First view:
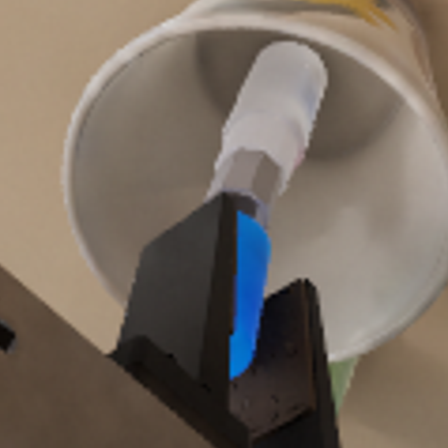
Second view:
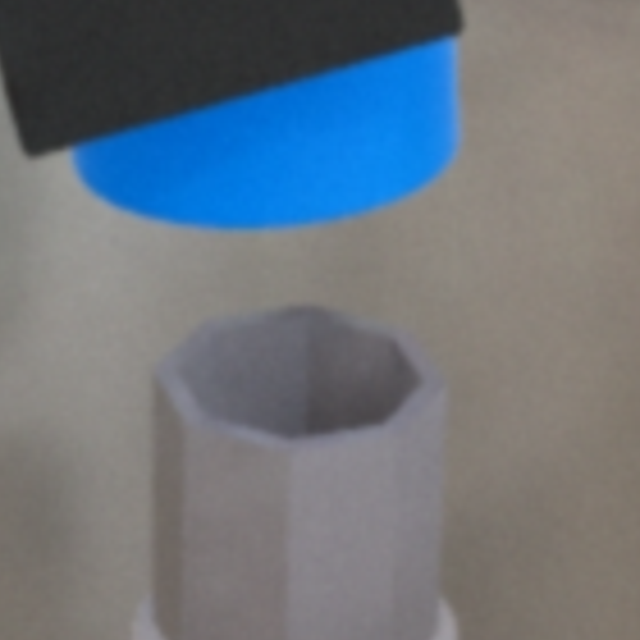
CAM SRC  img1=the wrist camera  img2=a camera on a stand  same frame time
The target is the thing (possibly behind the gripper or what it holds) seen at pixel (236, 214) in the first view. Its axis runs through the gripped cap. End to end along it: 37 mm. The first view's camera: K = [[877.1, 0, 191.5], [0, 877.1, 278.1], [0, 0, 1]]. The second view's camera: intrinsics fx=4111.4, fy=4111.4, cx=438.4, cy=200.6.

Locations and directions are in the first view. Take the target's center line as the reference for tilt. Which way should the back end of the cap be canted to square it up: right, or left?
It should be canted left.
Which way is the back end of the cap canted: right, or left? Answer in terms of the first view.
It's canted right.
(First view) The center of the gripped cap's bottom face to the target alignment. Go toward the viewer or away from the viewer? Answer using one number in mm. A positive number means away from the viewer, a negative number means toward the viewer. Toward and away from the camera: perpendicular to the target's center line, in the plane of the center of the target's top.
3.2
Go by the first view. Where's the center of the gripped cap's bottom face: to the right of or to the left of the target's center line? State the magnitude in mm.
Right, 0.2 mm
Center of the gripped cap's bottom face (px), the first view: (225, 245)
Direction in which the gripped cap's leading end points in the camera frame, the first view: [0.18, -0.67, 0.72]
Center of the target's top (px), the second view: (300, 375)
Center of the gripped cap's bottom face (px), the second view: (266, 149)
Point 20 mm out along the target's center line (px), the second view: (305, 97)
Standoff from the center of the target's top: 17.4 mm
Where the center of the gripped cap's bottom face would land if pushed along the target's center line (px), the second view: (263, 391)
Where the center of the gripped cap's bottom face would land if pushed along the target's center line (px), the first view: (240, 205)
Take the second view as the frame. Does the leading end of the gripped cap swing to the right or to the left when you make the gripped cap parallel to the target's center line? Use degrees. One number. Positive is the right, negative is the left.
-4
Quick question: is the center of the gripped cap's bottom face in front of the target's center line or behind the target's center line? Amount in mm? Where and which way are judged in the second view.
In front, 2.2 mm
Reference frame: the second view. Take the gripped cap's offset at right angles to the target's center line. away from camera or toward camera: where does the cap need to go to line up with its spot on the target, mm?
away from camera, 2.2 mm
